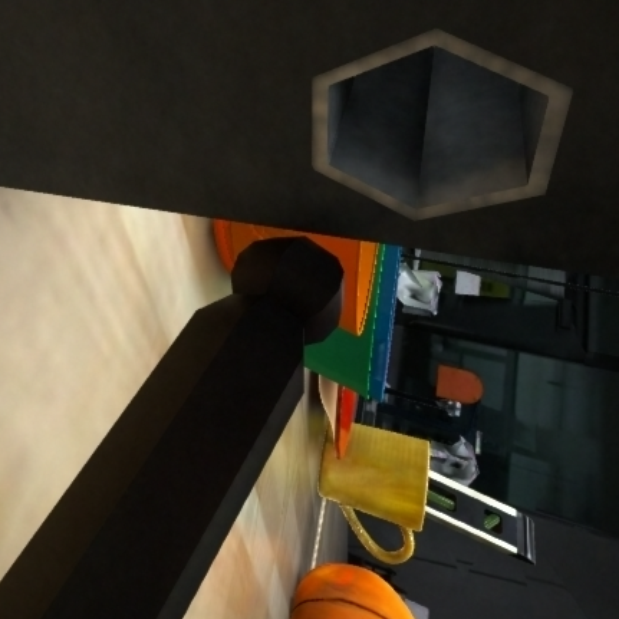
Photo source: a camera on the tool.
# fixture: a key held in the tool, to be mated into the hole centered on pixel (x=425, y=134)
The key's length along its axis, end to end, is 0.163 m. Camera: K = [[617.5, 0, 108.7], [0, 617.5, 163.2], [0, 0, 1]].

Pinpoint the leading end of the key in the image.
(306, 258)
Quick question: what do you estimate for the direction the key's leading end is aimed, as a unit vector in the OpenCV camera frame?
[0.60, -0.57, 0.56]
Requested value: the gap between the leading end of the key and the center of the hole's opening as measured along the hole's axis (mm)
3 mm
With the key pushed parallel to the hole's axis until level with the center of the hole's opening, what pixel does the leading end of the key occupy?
(312, 236)
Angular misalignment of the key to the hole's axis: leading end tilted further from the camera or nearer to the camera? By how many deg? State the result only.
Nearer, 5 degrees
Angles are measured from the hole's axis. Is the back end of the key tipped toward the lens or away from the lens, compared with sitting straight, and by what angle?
Away from the lens, 5°
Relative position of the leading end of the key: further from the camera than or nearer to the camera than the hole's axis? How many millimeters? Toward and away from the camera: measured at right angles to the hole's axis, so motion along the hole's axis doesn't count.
Further, 13 mm
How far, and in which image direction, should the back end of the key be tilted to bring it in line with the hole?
12° to the right
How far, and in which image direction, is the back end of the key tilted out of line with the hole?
12° to the left
